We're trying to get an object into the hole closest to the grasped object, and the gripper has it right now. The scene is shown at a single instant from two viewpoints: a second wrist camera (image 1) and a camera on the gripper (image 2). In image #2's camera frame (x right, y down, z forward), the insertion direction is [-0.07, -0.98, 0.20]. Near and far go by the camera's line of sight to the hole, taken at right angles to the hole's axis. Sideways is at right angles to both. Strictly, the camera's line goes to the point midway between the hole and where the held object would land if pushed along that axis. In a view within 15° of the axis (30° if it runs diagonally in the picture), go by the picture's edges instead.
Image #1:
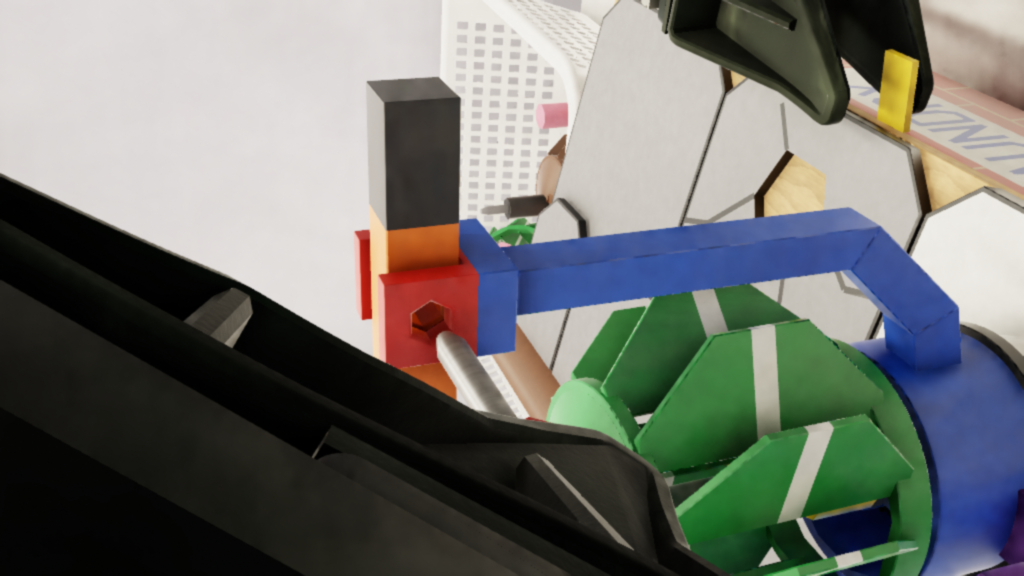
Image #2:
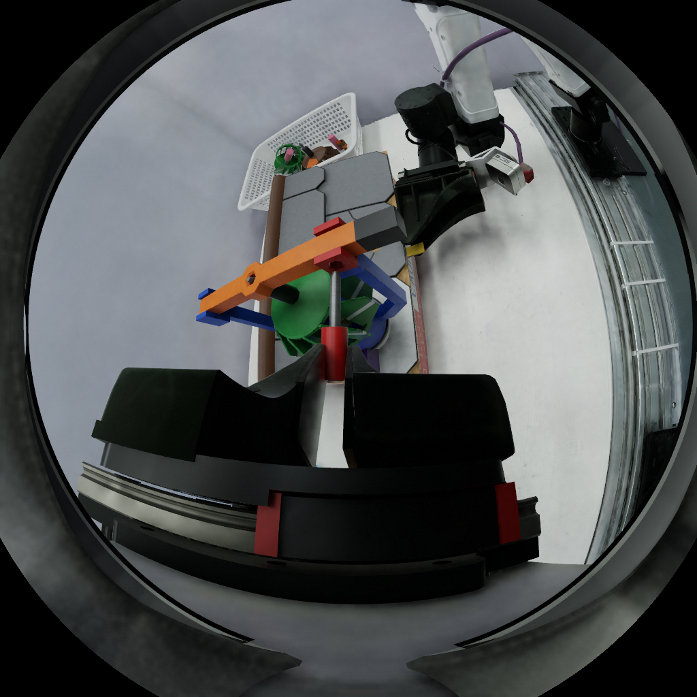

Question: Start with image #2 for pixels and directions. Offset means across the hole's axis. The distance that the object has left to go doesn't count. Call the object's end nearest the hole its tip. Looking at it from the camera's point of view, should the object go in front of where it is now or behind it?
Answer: front
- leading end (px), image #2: (335,271)
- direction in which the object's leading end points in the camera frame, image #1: [-0.42, -0.55, 0.72]
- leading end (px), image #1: (444,337)
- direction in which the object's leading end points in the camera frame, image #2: [0.01, -1.00, 0.03]
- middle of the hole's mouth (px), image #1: (431,323)
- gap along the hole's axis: 3 mm
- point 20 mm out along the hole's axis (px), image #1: (464,377)
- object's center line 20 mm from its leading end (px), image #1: (488,405)
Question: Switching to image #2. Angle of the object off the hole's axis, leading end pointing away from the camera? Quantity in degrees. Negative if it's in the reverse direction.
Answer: -10
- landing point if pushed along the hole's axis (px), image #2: (335,267)
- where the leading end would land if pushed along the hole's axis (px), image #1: (439,329)
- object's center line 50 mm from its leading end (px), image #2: (334,361)
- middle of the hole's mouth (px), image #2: (336,265)
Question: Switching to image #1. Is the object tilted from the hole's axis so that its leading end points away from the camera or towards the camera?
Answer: towards
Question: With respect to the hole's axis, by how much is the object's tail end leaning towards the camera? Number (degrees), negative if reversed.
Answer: -10
